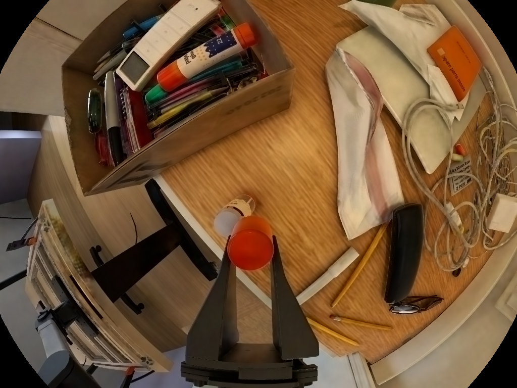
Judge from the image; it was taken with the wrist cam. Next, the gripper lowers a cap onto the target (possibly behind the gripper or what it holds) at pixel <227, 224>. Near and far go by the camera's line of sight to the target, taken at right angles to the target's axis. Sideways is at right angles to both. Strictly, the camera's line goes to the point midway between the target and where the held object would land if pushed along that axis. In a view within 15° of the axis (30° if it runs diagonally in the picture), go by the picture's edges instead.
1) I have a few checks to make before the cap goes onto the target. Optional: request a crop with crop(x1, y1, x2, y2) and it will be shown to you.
crop(190, 150, 320, 280)
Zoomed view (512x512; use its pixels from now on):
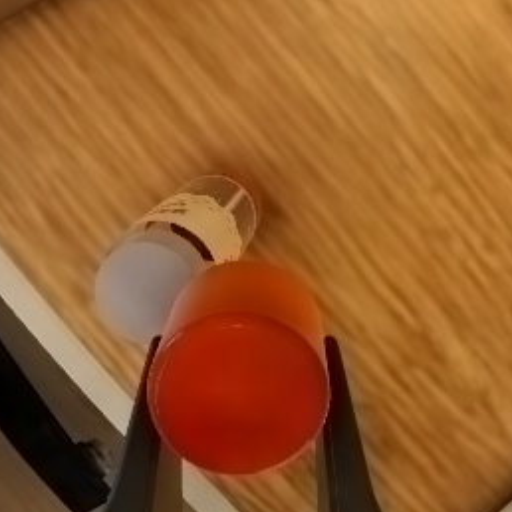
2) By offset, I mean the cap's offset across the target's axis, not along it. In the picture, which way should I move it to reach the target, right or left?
left
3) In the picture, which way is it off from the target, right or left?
right
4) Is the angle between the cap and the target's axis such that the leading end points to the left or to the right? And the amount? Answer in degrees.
left, 5°
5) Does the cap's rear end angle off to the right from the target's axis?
yes
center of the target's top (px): (146, 294)
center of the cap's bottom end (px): (245, 332)
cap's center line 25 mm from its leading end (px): (241, 395)
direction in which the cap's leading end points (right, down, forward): [-0.01, -0.17, 0.99]
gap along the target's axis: 17.6 mm
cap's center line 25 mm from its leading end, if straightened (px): (224, 393)
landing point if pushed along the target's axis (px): (256, 301)
